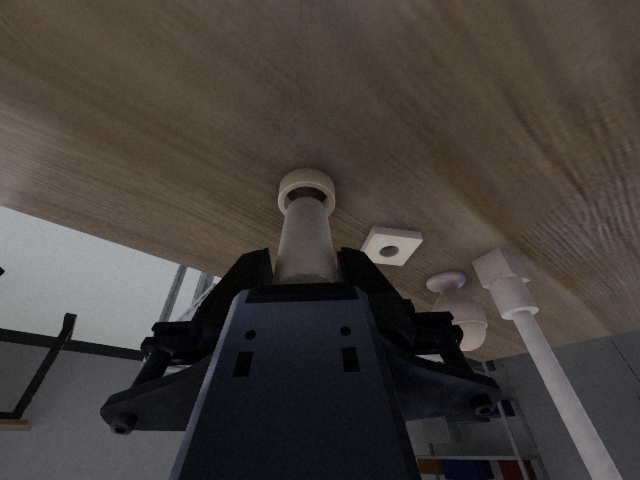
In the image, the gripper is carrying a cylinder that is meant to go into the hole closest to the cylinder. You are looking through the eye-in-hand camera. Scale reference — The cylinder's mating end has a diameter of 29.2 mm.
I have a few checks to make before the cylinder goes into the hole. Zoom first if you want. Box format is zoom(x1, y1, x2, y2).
zoom(220, 130, 450, 360)
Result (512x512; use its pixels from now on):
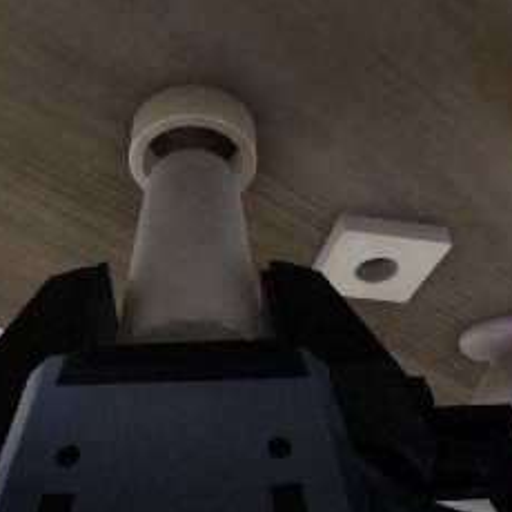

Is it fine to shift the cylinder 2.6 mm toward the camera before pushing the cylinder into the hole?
Not yet. Tilt the cylinder's tail end 24.2° away from the camera, pivoting on its leading end. Then make that move, and push it straight in.

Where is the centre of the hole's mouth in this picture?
(193, 166)

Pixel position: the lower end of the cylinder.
(192, 192)

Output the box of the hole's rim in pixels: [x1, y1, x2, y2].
[141, 127, 243, 201]

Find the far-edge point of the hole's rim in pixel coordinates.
(192, 201)

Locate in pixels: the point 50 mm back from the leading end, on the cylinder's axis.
(192, 272)

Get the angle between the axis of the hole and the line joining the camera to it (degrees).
44.1°

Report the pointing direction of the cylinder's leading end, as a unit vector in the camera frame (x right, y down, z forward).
[-0.04, -0.46, 0.89]

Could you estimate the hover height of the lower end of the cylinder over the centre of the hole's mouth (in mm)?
9.0 mm

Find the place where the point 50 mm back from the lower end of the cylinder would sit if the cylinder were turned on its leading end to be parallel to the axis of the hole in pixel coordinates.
(188, 331)

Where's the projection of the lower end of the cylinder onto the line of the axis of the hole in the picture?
(192, 186)

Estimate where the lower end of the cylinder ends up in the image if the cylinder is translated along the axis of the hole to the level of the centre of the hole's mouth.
(193, 172)
